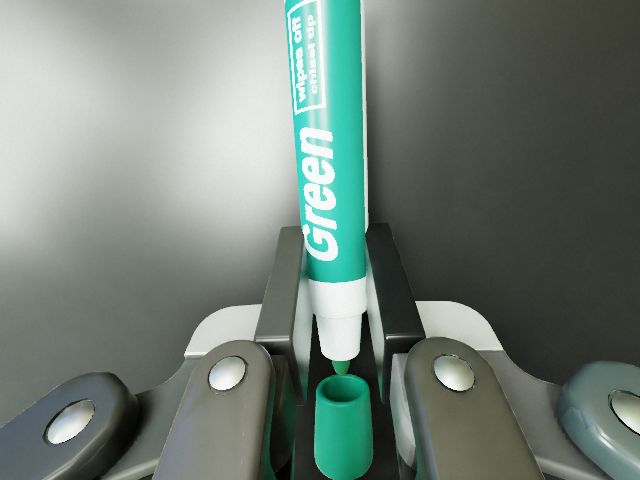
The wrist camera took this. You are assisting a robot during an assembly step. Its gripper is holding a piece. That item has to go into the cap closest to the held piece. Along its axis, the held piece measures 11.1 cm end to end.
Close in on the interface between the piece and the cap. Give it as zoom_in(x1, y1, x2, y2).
zoom_in(160, 200, 440, 480)
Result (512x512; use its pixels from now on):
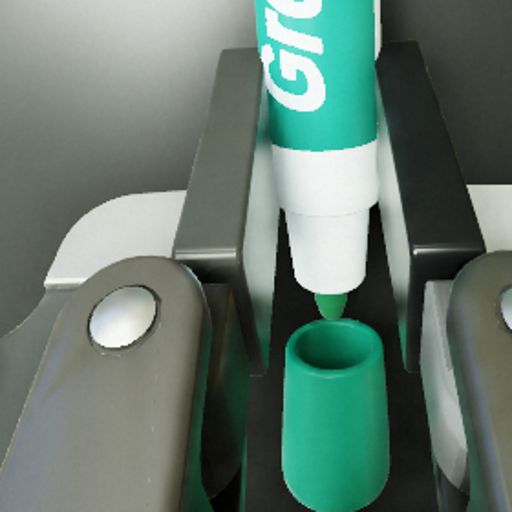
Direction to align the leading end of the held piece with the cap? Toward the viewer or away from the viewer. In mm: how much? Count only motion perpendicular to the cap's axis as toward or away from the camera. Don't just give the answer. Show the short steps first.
Leading end at [331, 314], cap at [333, 344]
Gap along the axis ≈ 7.0 mm
Pushed straight in, it lands at [334, 355]
Its miss has a component of 11.5 px toward the viewer
Scale that way ≈ 3.82 px/mm
Offset = 11.5 / 3.82 = 3.0 mm
Answer: away, 3.0 mm
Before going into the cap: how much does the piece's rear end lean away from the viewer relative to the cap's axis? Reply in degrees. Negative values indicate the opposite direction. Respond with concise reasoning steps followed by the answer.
Leading end at [331, 314]
30 mm back along its center line: [323, 135]
If it were straight, that would be at [318, 131]
The difference has a component of 3.9 px toward the viewer
At about 1.41 px/mm, that's 3.9 / 1.41 = 2.8 mm
Its rear end leans asin(2.8 / 30) = 5° that way, so its leading end points away from the viewer
Answer: -5
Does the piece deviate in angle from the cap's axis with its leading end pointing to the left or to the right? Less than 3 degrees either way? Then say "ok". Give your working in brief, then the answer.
Leading end at [331, 314]
30 mm back along its center line: [323, 135]
If it were straight, that would be at [318, 131]
The difference has a component of 4.3 px to the right
At about 6.56 px/mm, that's 4.3 / 6.56 = 0.7 mm
Its rear end leans asin(0.7 / 30) = 1° that way, so its leading end points to the left
Answer: ok
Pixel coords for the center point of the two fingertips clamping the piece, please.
[321, 96]
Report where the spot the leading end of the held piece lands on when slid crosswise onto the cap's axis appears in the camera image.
[330, 304]
